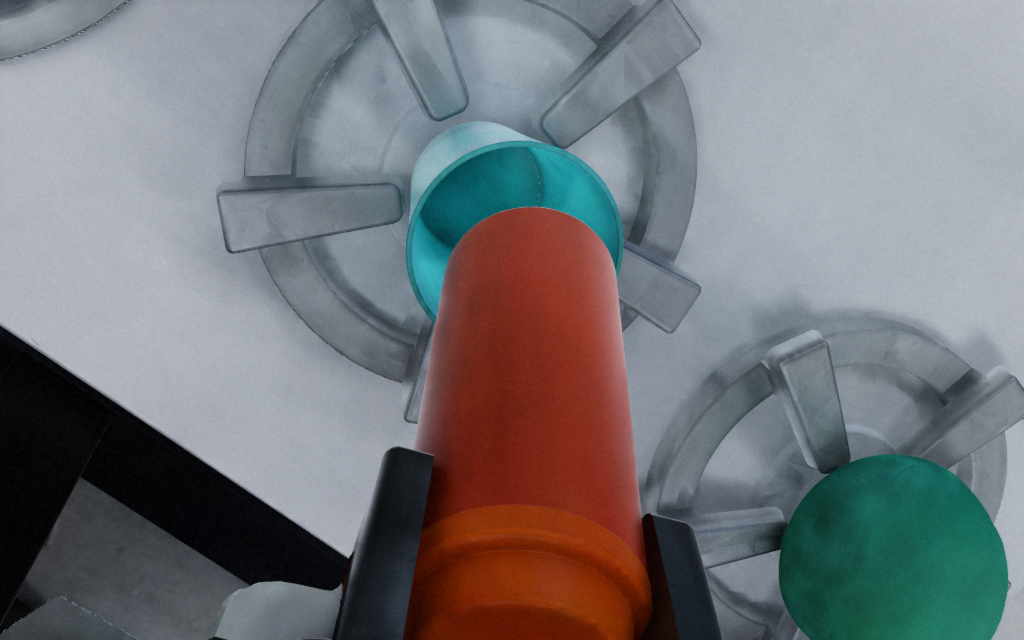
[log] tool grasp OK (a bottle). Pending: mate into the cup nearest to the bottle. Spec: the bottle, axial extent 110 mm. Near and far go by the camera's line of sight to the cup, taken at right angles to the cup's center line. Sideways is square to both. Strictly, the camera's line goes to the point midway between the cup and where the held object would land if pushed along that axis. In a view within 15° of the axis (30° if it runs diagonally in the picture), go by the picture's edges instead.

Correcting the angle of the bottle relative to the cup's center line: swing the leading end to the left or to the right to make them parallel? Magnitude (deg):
left, 13°
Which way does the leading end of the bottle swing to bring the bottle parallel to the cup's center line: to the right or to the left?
left
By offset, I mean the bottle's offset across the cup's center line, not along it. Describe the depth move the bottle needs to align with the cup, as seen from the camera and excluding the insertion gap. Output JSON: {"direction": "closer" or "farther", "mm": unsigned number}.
{"direction": "closer", "mm": 1.9}
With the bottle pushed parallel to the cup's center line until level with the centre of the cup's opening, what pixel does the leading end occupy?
[516, 261]
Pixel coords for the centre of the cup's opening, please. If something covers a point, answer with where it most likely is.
[516, 251]
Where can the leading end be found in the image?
[529, 283]
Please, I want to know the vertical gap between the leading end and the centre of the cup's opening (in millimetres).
16.2 mm
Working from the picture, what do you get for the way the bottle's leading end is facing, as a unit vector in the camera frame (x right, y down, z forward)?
[-0.01, -0.51, 0.86]
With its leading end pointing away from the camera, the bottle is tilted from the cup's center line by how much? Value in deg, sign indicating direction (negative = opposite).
-5
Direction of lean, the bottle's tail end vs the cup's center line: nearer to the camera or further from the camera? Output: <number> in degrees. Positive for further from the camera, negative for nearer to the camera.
5
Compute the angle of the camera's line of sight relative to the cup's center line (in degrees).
18°
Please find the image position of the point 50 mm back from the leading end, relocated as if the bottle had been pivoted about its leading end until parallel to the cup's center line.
[586, 379]
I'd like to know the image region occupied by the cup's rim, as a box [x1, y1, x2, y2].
[411, 147, 618, 349]
